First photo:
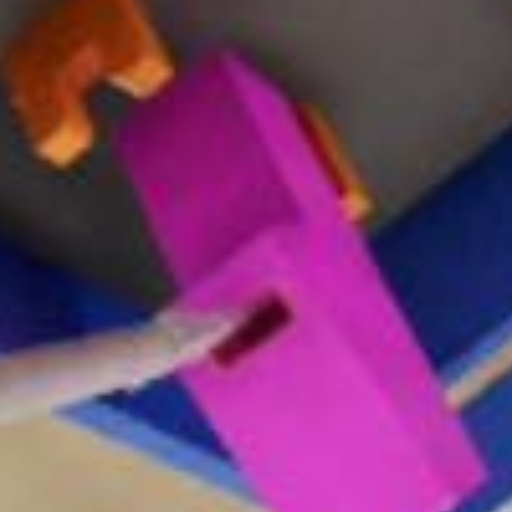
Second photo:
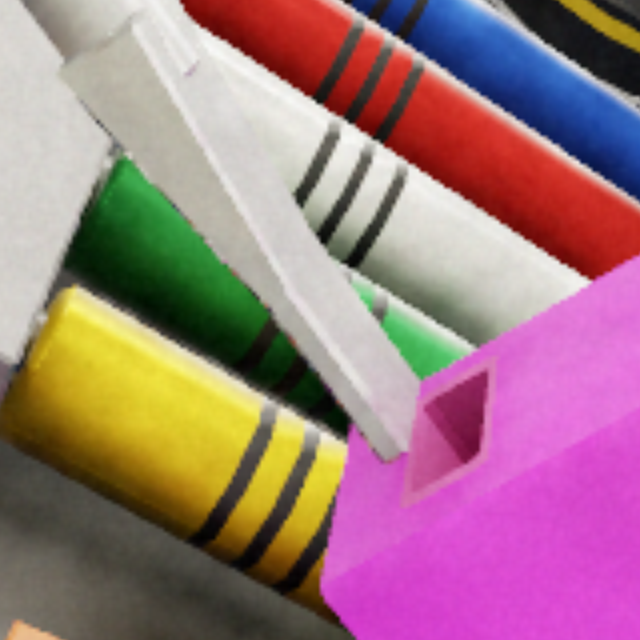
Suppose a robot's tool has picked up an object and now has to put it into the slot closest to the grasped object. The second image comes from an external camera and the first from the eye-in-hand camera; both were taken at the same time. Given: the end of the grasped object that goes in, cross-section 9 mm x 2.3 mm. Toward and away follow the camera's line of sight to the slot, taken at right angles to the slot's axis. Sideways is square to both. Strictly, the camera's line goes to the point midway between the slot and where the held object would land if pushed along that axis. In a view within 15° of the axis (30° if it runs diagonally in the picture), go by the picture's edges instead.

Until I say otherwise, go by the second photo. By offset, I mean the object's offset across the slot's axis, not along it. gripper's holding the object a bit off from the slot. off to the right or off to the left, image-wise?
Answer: to the left
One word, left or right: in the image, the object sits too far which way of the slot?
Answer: left
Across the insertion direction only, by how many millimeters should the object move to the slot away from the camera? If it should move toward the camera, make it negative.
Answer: +1.9 mm
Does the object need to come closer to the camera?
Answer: No.
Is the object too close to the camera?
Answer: Yes.
